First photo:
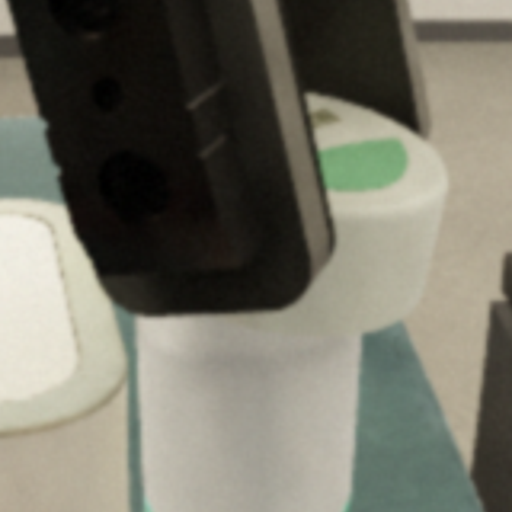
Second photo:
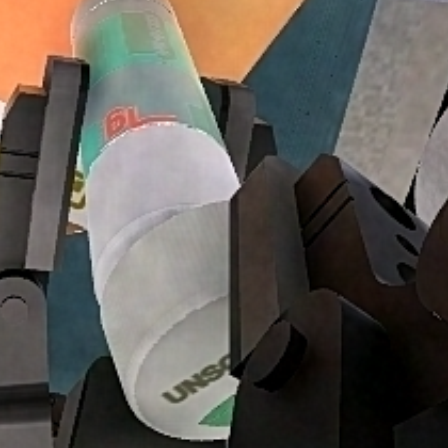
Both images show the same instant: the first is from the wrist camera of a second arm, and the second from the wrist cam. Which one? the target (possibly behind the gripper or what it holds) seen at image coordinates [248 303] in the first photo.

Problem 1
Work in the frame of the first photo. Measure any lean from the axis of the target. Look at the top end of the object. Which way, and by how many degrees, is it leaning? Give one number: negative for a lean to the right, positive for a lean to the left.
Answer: -9°
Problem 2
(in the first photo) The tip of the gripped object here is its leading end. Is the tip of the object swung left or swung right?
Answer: It's swung left.
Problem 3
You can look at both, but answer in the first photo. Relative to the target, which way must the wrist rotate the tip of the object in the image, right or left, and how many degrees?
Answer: Right, 9 degrees
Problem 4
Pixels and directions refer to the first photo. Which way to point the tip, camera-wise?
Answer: Toward the camera.
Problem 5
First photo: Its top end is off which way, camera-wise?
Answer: Toward the camera.
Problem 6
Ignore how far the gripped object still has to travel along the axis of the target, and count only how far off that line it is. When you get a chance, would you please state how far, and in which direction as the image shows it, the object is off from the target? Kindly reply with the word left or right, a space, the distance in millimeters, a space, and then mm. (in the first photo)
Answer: right 3 mm
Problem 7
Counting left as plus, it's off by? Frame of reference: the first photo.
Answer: -3 mm
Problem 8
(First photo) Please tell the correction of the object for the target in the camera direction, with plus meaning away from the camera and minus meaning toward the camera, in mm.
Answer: -3 mm
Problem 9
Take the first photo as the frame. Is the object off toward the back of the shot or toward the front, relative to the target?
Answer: Toward the back
